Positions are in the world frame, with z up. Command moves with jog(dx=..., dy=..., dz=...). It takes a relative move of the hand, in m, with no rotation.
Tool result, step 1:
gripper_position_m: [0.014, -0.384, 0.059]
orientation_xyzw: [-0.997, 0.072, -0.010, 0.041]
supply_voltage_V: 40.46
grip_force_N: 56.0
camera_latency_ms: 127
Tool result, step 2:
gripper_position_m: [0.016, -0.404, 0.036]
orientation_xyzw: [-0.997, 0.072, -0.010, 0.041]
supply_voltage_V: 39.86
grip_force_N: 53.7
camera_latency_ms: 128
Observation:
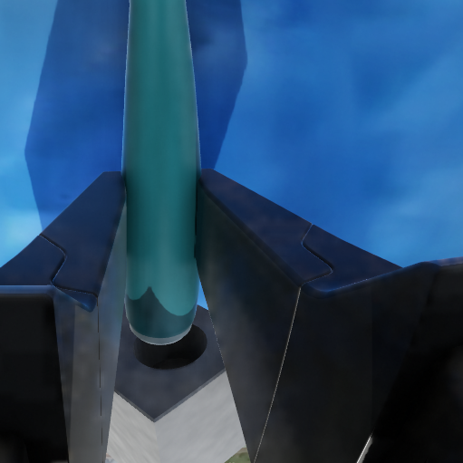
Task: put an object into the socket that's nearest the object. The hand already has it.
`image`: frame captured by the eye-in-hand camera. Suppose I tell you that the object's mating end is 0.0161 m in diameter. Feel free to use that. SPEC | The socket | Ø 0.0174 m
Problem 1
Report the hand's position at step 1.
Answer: [0.014, -0.384, 0.059]
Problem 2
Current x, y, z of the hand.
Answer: [0.016, -0.404, 0.036]
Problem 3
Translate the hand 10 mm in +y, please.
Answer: jog(dx=0.000, dy=0.010, dz=0.000)
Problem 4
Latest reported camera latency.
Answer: 128 ms
